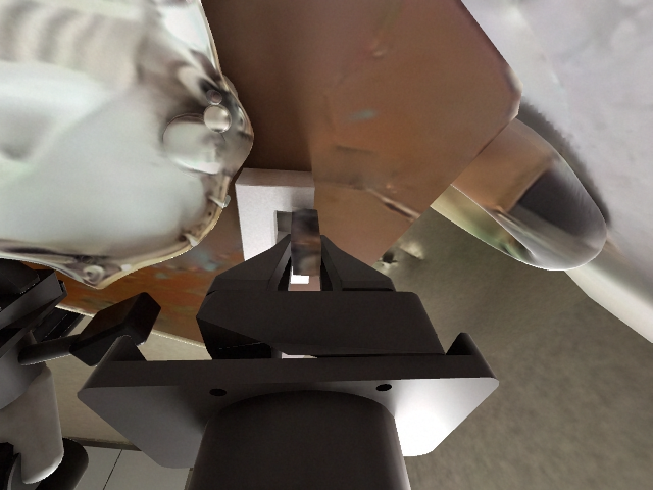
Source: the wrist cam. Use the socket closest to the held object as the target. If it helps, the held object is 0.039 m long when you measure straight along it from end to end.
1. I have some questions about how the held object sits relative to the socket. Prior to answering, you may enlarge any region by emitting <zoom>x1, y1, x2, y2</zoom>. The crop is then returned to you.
<zoom>250, 160, 370, 280</zoom>
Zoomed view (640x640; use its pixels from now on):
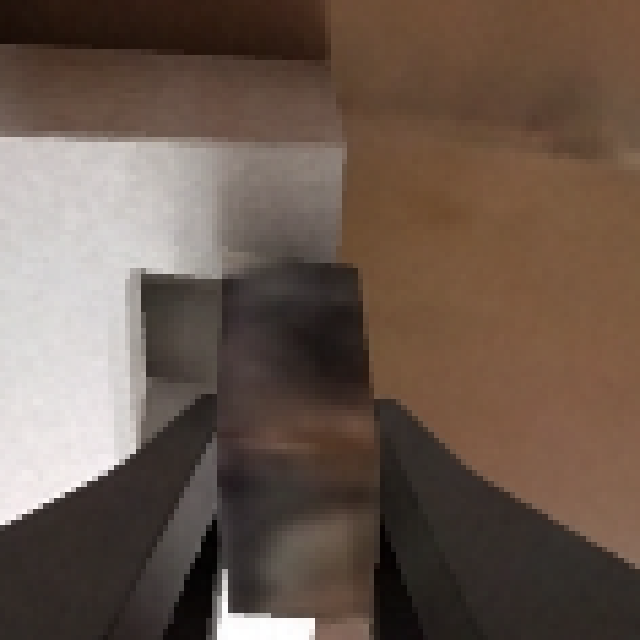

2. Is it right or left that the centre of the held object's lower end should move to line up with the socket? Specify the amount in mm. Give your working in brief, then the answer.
Leading end at [290, 350], socket at [209, 379]
Gap along the axis ≈ 1.1 mm
Pushed straight in, it lands at [290, 346]
Its miss has a component of 80.8 px right
Scale that way ≈ 7.38 px/mm
Offset = 80.8 / 7.38 = 10.9 mm
Answer: 10.9 mm left

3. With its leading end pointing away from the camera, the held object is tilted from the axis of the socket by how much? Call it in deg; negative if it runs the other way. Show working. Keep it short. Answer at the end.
Leading end at [290, 350]
30 mm back along its center line: [299, 472]
If it were straight, that would be at [298, 479]
The difference has a component of 7.1 px towards the camera
At about 7.12 px/mm, that's 7.1 / 7.12 = 1.0 mm
Its tail end leans asin(1.0 / 30) = 2° that way, so its leading end points away from the camera
Answer: 2

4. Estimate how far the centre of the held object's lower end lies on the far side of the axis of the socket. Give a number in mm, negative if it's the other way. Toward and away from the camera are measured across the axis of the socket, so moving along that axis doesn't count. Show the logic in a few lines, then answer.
Leading end at [290, 350], socket at [209, 379]
Gap along the axis ≈ 1.1 mm
Pushed straight in, it lands at [290, 346]
Its miss has a component of 32.2 px towards the camera
Scale that way ≈ 6.41 px/mm
Offset = 32.2 / 6.41 = 5.0 mm
Answer: -5.0

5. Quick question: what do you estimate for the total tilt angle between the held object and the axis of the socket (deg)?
2
